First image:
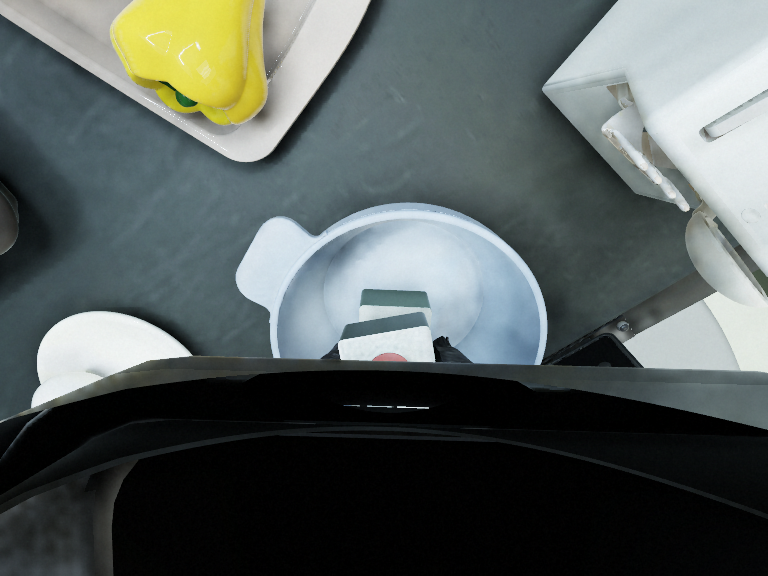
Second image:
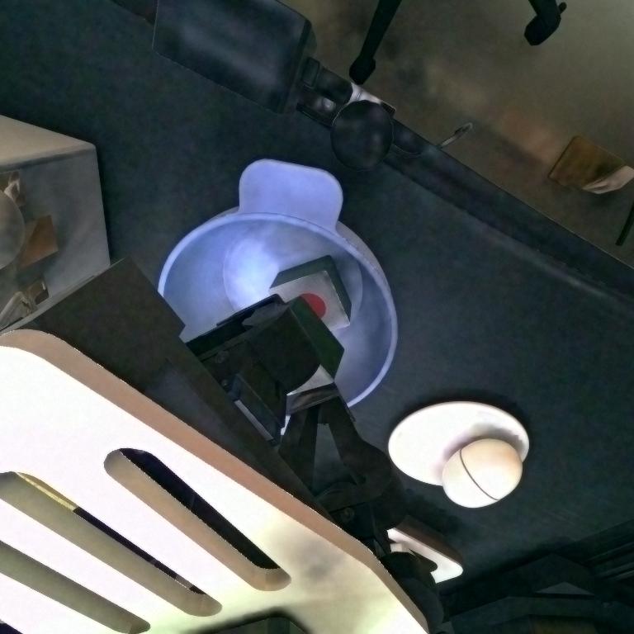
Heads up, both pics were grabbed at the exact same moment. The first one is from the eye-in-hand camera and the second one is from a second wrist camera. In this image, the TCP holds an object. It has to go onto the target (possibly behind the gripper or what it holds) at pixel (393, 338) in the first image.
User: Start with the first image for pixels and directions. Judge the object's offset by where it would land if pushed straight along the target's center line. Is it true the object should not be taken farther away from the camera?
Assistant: No

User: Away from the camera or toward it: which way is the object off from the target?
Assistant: toward

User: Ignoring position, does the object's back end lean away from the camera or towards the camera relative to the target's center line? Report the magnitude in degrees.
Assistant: towards, 11°

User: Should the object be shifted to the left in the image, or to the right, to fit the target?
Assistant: It should be shifted to the right.

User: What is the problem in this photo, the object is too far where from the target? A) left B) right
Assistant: A

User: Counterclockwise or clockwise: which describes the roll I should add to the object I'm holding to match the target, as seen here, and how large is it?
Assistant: Clockwise, 13°.

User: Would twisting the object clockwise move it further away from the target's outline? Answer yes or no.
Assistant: No
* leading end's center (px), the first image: (390, 353)
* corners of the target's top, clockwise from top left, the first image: (358, 305), (432, 308), (426, 368), (357, 366)
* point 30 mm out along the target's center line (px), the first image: (395, 372)
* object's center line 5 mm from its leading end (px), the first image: (390, 358)
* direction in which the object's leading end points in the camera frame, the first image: [0.01, -0.21, 0.98]
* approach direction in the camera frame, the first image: [0.00, -0.39, 0.92]
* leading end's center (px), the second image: (298, 334)
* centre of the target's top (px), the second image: (309, 308)
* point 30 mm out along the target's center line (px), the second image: (299, 340)
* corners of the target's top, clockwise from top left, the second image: (266, 290), (326, 269), (351, 326), (294, 341)
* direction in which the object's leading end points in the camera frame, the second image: [0.30, -0.60, 0.75]
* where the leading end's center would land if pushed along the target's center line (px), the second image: (305, 313)
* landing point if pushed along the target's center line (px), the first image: (389, 332)
